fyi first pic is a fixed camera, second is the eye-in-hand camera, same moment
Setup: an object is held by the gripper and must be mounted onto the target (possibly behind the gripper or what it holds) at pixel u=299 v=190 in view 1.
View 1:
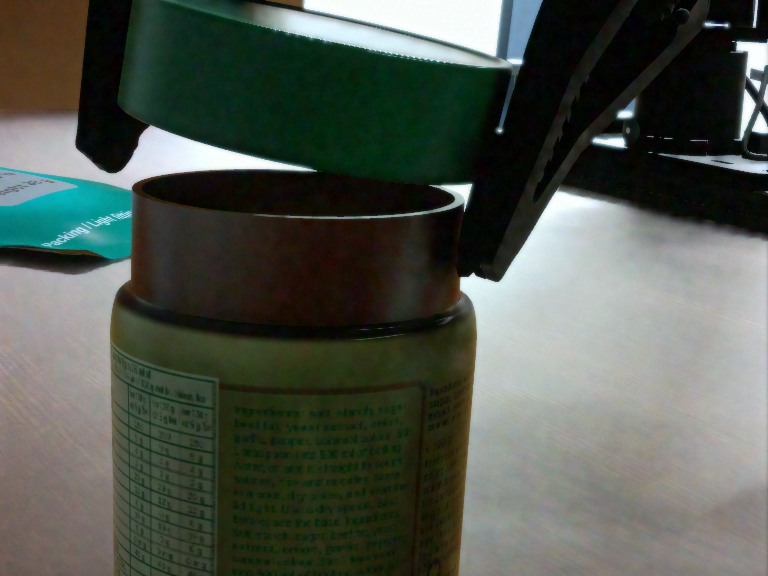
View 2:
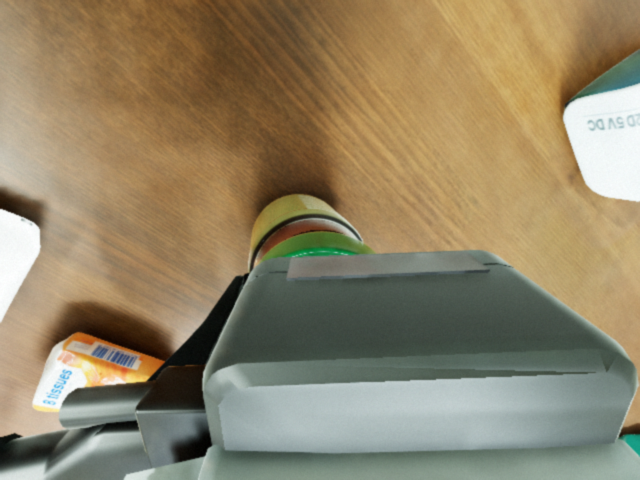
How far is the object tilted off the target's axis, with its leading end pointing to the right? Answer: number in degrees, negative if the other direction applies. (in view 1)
-9

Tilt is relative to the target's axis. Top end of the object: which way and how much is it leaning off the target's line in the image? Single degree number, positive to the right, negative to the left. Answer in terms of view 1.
9°
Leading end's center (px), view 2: [321, 301]
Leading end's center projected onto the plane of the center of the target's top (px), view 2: [317, 291]
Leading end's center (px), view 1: [304, 136]

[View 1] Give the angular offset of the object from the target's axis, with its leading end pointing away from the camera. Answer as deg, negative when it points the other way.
2
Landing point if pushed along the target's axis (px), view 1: [302, 190]
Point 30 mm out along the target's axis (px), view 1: [304, 20]
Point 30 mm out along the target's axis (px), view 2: [331, 324]
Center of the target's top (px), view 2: [317, 288]

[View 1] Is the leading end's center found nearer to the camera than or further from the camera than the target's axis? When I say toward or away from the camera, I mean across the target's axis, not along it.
Further
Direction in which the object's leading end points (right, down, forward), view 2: [-0.02, -0.34, 0.94]
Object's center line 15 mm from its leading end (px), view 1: [320, 53]
